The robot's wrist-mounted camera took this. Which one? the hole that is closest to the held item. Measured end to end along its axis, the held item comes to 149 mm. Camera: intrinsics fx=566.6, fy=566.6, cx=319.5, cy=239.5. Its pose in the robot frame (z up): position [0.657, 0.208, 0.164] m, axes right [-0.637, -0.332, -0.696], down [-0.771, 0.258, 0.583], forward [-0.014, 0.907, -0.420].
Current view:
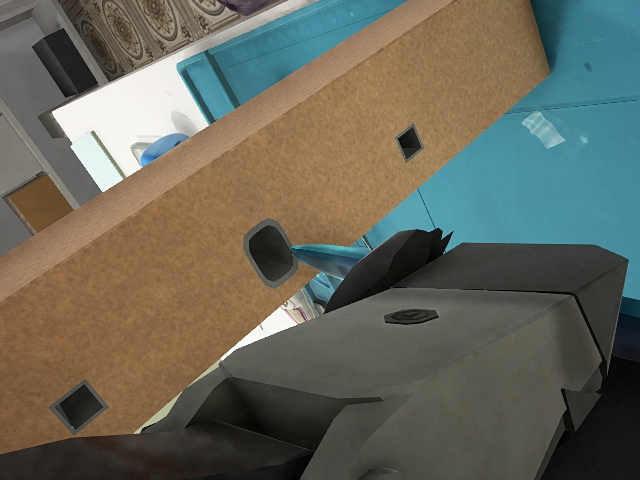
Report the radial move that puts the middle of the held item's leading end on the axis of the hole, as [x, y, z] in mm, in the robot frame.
[1.7, -0.8, 3.6]
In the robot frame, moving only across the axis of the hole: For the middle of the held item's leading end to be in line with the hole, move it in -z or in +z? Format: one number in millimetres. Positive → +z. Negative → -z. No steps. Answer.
4
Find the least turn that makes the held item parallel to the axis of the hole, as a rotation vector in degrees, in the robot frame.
[0, 0, 0]
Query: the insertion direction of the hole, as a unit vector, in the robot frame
[0.43, 0.90, 0.00]
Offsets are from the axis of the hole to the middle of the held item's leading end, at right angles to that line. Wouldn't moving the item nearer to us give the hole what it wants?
Yes
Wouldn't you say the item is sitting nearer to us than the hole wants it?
No
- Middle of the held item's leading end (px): [295, 252]
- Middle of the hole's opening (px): [271, 253]
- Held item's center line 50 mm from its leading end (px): [465, 291]
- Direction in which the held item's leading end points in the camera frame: [-0.57, -0.10, 0.81]
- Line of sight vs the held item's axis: 33°
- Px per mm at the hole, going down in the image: 4.3
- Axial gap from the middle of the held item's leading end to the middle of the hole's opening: 4 mm
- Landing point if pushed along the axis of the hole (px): [286, 250]
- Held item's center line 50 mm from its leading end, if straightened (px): [466, 289]
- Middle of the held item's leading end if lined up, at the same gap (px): [280, 255]
